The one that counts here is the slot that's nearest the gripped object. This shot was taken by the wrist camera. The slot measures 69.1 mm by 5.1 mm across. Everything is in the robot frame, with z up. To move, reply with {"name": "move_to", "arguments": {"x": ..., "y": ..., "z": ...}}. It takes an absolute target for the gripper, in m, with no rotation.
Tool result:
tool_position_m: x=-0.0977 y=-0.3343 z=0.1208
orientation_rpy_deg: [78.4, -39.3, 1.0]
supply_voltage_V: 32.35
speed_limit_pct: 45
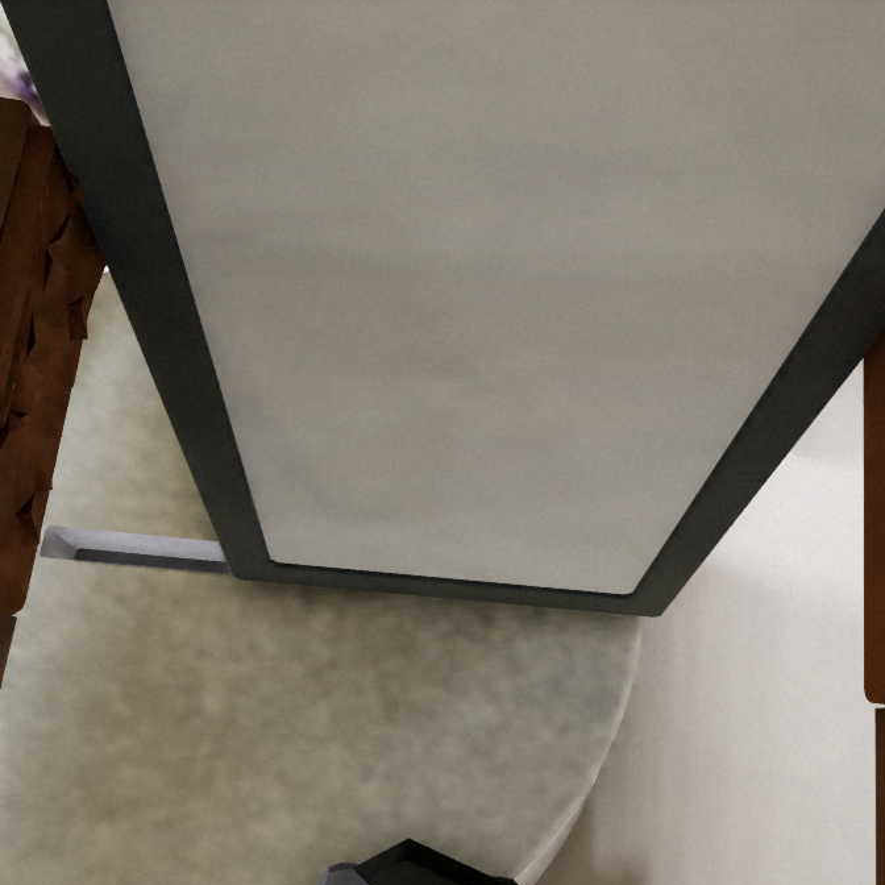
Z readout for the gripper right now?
0.1208 m
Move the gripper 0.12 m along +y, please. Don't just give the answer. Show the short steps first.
Now at x=-0.0977 y=-0.3343 z=0.1208
Move by x=0.0000 y=0.1200 z=0.0000
x: -0.0977 + 0.0000 = -0.0977
y: -0.3343 + 0.1200 = -0.2143
z: 0.1208 + 0.0000 = 0.1208
Final answer: {"name": "move_to", "arguments": {"x": -0.0977, "y": -0.2143, "z": 0.1208}}
